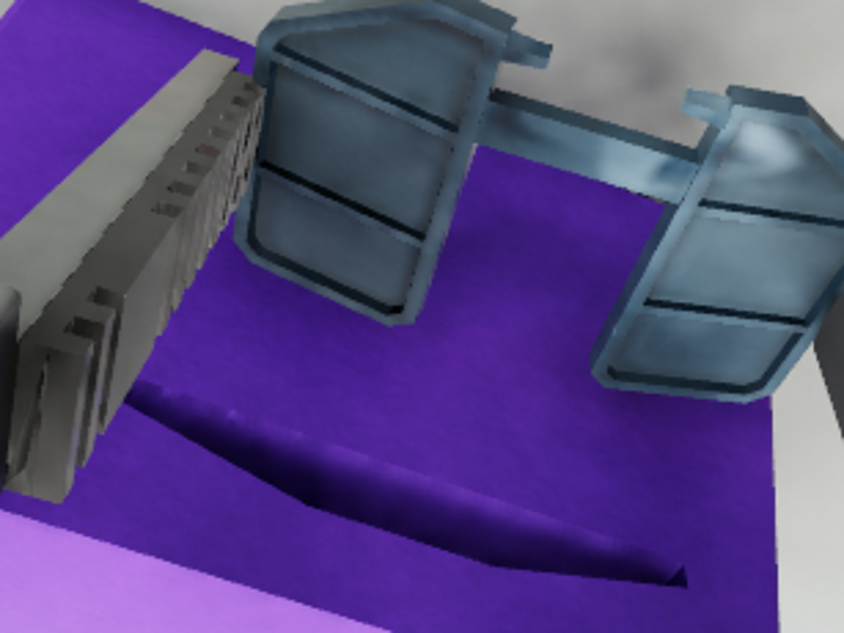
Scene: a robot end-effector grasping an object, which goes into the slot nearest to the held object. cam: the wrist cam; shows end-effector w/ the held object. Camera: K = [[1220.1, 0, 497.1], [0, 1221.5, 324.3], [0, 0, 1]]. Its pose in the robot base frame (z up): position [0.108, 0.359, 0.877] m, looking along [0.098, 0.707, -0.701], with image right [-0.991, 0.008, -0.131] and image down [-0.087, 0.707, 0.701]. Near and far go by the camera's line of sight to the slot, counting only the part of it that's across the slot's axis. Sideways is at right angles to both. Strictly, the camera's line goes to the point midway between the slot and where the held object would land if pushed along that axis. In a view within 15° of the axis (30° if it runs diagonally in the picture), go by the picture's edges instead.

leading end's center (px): [502, 337]
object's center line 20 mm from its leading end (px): [550, 222]
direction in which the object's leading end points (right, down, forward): [-0.25, 0.60, 0.76]

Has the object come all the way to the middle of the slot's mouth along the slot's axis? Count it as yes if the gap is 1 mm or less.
no
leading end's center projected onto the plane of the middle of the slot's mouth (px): [480, 376]
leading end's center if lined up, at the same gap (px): [431, 465]

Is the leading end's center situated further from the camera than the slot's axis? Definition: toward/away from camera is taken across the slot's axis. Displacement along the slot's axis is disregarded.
yes

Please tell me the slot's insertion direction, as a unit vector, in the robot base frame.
[0.36, 0.93, 0.00]

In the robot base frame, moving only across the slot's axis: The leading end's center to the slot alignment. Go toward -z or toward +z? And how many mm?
20.8 mm +z

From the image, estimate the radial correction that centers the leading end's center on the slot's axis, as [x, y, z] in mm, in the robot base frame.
[4.6, -1.8, 20.8]

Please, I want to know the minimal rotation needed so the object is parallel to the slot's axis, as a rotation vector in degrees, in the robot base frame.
[4, -2, -6]

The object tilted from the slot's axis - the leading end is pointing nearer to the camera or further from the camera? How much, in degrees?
5.9° further

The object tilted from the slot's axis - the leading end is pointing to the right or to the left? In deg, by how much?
4.2° right

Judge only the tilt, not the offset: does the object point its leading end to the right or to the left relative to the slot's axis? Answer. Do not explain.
right
